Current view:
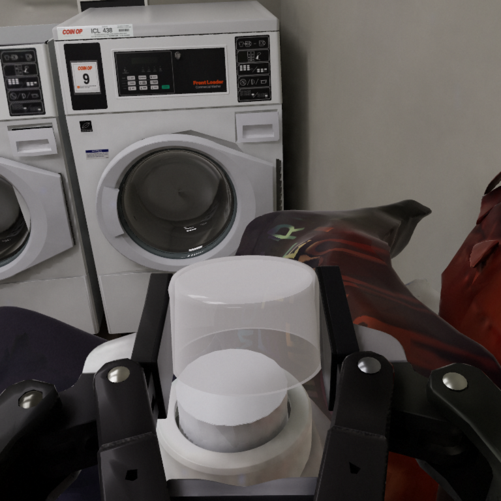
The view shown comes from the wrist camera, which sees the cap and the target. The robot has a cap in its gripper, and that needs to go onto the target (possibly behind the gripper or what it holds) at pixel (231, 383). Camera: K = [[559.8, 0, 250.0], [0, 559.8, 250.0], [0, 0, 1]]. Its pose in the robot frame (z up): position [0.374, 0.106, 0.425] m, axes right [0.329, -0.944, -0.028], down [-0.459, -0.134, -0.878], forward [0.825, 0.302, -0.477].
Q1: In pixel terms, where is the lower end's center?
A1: (247, 358)
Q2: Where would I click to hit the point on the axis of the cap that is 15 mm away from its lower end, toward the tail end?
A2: (245, 311)
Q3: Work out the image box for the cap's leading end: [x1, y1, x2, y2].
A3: [171, 328, 323, 396]
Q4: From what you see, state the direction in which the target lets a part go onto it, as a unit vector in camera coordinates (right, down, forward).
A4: [0.03, 0.88, 0.48]
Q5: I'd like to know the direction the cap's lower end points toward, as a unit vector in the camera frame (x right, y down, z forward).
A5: [0.04, 0.97, 0.26]
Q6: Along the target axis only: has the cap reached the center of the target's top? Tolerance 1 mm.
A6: No
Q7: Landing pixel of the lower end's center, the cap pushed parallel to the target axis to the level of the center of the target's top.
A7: (250, 428)
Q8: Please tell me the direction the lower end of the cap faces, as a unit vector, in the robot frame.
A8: [-0.22, -0.09, -0.97]
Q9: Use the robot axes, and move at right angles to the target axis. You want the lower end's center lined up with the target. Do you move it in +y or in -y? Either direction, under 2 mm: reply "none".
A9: +y
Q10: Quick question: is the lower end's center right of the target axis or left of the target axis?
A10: Right
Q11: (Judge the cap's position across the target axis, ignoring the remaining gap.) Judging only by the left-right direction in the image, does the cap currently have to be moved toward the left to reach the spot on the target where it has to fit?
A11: Yes
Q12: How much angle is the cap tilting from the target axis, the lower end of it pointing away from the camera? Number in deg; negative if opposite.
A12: -13.7
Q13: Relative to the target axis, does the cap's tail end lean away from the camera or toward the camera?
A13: Away
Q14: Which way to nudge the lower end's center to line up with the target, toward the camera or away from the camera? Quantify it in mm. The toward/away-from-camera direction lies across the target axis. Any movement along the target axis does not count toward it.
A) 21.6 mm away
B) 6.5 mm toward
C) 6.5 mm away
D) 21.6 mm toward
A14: A
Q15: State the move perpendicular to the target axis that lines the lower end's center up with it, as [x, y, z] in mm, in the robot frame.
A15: [17.9, 13.4, 0.0]
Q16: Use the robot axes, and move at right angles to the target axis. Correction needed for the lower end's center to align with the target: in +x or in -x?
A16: +x
